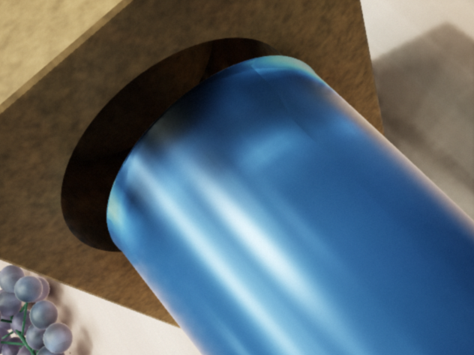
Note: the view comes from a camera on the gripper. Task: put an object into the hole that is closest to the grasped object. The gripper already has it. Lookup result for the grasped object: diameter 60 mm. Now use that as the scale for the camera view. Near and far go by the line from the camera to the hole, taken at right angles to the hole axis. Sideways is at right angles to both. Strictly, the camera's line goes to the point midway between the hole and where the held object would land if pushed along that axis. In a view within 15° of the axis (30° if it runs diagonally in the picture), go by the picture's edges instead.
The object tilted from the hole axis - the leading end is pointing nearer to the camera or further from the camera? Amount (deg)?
1° nearer
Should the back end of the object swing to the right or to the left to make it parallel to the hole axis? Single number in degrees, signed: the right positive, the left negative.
-1
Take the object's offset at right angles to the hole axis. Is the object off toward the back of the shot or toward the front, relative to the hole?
Toward the back
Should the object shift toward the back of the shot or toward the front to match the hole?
Toward the front
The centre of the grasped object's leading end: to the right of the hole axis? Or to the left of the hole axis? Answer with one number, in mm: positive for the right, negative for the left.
4.2
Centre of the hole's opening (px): [189, 156]
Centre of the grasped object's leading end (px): [220, 164]
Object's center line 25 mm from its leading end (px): [289, 239]
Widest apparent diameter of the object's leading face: 262 px
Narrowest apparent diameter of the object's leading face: 133 px
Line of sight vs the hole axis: 56°
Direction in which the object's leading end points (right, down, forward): [-0.60, -0.65, 0.47]
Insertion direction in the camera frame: [-0.58, -0.65, 0.49]
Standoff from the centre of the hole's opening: 3.8 mm
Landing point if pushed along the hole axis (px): [211, 154]
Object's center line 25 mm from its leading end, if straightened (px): [287, 240]
